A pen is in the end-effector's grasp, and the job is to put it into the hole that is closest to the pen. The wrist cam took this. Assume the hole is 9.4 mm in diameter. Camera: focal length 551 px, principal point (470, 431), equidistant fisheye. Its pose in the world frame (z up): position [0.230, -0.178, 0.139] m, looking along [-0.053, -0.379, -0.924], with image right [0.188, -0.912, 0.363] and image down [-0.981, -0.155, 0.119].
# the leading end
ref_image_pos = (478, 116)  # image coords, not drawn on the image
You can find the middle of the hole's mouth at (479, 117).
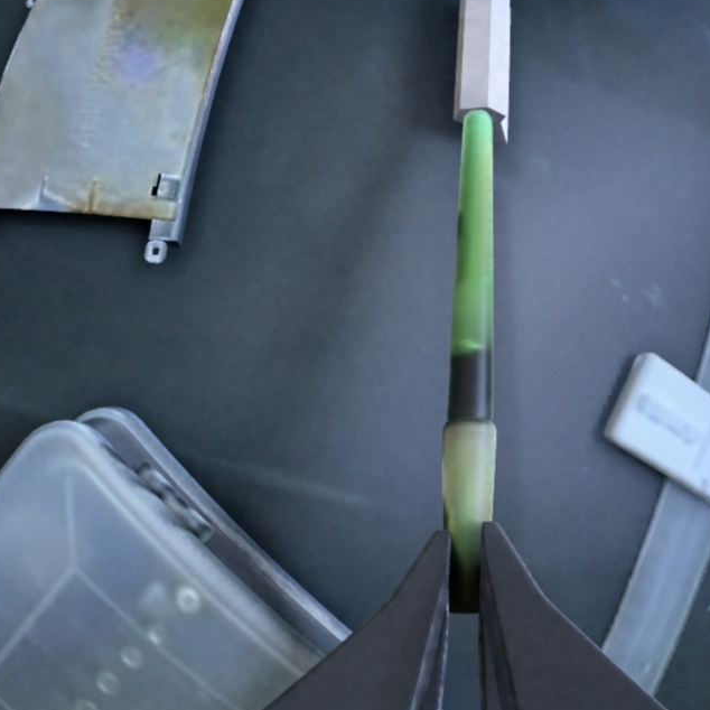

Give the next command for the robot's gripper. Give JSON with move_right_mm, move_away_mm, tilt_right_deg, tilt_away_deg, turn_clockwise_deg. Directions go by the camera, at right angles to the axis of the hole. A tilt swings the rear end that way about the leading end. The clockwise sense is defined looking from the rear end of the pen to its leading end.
{"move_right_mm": 0.6, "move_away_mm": 8.3, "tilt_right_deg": 0, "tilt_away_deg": 20, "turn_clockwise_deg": 0}
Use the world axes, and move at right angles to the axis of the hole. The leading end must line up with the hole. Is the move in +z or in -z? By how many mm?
-z, 7.5 mm
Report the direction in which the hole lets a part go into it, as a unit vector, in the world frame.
[0.99, 0.16, 0.00]
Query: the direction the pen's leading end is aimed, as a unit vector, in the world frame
[0.95, 0.04, -0.32]
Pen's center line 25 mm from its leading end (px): (476, 180)
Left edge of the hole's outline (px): (464, 117)
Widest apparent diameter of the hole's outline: 31 px
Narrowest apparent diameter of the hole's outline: 13 px
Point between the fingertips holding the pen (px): (465, 548)
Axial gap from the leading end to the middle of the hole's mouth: 3.5 mm
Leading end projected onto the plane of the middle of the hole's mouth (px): (478, 105)
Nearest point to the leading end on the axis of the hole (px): (479, 127)
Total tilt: 19.6°
